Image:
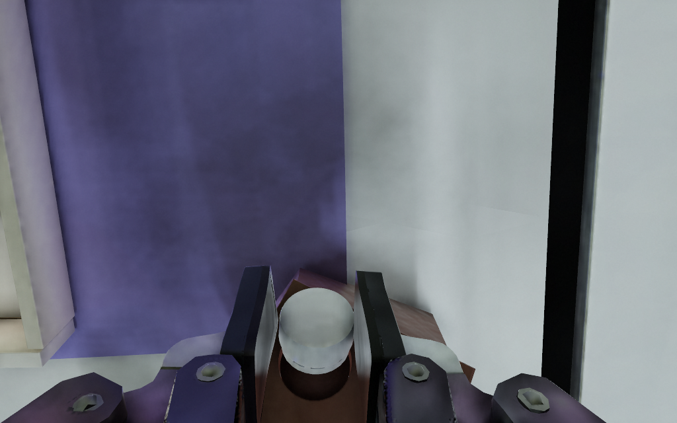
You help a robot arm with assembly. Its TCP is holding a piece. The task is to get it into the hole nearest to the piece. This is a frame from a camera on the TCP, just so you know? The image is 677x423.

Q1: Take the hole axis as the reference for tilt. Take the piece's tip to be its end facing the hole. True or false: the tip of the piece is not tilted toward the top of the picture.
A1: True

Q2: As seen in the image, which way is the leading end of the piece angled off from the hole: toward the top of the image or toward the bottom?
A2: bottom

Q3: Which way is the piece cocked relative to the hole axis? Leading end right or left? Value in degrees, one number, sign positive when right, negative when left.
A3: -1

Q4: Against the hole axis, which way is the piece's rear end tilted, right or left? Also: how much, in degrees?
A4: Right, 1°

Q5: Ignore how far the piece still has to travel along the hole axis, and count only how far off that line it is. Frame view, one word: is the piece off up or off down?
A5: up

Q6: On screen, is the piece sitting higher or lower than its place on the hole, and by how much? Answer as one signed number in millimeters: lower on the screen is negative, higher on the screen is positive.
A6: +3.7 mm
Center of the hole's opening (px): [315, 361]
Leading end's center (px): [315, 343]
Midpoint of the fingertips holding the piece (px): [317, 300]
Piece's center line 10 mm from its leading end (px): [317, 323]

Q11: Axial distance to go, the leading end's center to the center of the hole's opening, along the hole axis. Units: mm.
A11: Can't tell exactly from nearly end-on: about 0 to 10 mm. A side view would help.
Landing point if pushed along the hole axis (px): [315, 349]
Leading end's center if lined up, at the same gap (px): [315, 356]
